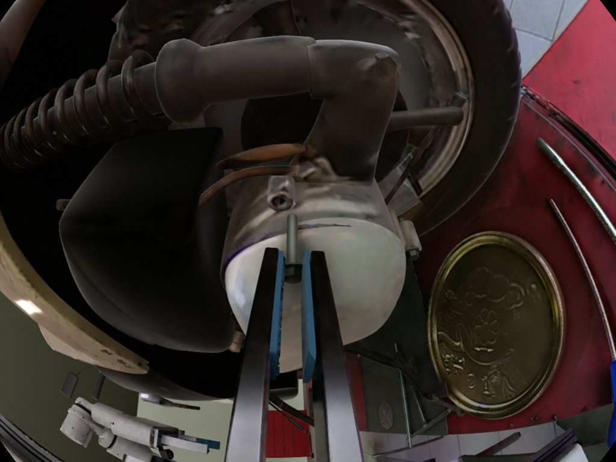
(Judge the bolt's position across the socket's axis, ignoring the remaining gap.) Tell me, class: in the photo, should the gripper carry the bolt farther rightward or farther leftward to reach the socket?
It should carry it farther leftward.
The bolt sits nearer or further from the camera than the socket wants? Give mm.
Further, 4.0 mm.
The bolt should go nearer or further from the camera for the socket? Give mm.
Nearer, 4.0 mm.
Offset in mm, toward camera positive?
-4.0 mm
